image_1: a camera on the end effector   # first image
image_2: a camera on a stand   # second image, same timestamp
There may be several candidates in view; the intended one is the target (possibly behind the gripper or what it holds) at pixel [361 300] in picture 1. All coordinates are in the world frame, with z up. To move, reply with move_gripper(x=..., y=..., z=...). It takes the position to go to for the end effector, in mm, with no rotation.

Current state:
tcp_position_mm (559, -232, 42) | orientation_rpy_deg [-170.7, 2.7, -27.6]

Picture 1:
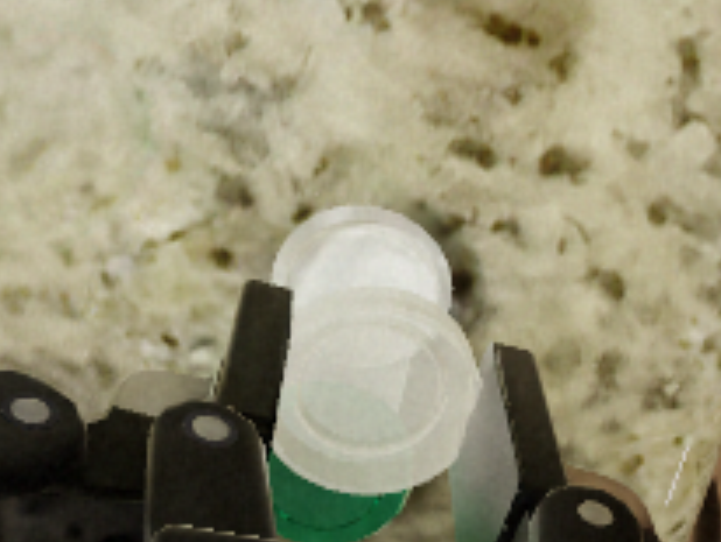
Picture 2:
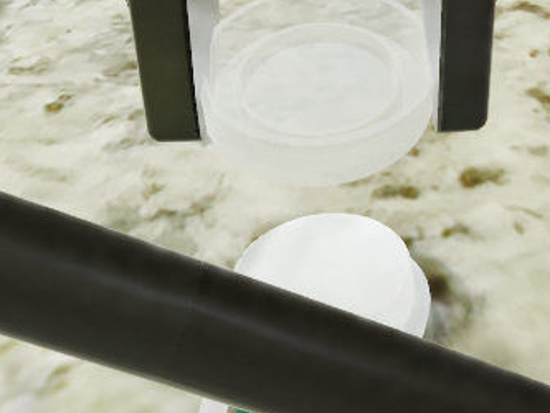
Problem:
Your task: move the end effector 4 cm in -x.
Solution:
move_gripper(x=519, y=-232, z=42)
